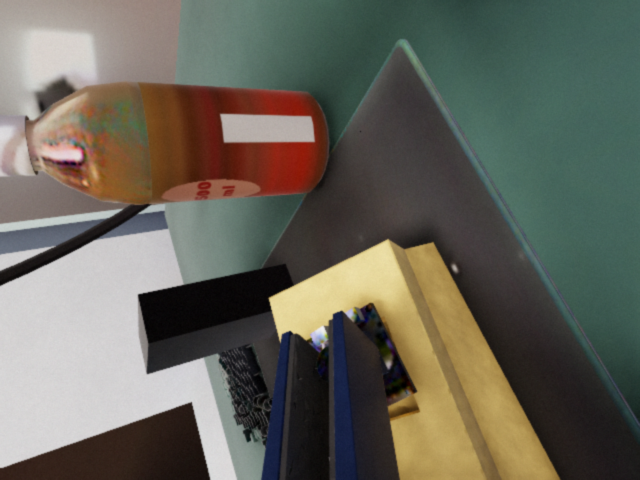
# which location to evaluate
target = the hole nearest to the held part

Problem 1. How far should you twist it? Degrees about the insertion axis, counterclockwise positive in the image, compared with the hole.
-7
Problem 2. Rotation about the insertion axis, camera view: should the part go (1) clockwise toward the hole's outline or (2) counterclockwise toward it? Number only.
1
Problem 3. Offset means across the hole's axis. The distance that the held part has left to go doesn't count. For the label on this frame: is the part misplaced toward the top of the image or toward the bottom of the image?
Top
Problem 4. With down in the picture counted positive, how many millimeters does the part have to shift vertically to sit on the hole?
4 mm
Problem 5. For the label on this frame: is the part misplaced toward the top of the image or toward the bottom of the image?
Top
